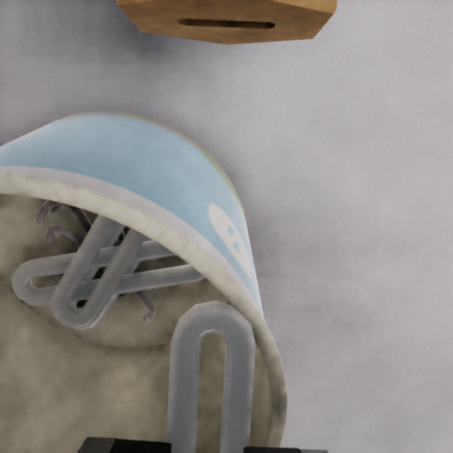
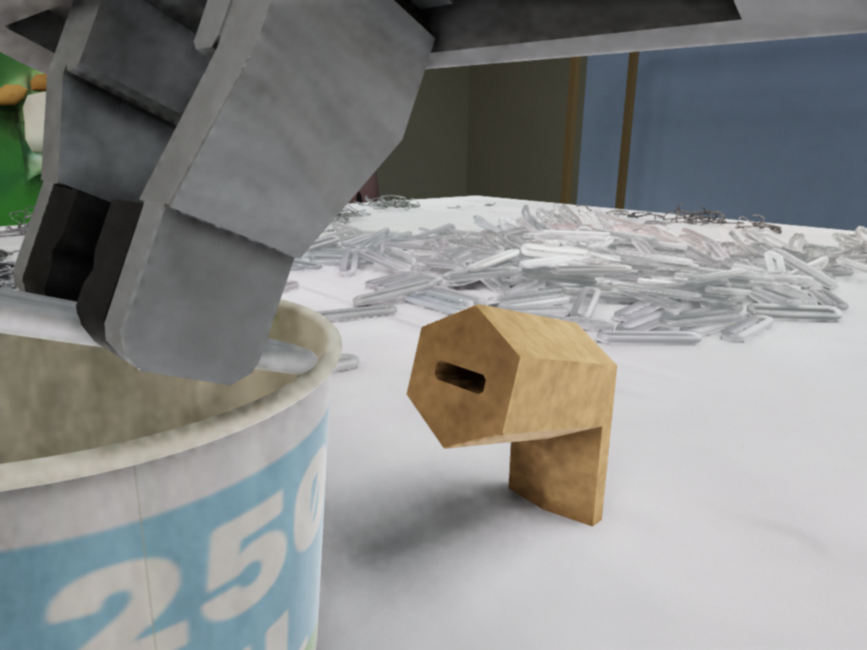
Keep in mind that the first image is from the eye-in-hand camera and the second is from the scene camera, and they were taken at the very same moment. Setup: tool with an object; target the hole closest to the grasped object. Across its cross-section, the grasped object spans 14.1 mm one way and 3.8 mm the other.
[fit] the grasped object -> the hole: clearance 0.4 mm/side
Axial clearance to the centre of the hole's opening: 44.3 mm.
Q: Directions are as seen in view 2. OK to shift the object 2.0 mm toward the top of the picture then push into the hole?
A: No. That move goes the wrong way. Tilt the object's back end 5° toward the bottom of the picture, pivoting on its leading end. Shift the object 2.0 mm toward the bottom of the picture. Then push it straight in.
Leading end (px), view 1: (215, 302)
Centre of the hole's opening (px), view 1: (226, 23)
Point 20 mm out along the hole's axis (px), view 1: (221, 154)
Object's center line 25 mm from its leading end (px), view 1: (207, 444)
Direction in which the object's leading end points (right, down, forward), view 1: [0.06, -0.99, -0.10]
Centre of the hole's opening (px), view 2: (459, 376)
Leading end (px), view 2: (308, 359)
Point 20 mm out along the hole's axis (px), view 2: (400, 374)
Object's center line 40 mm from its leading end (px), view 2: (66, 319)
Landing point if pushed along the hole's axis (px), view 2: (461, 368)
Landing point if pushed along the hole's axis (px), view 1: (226, 20)
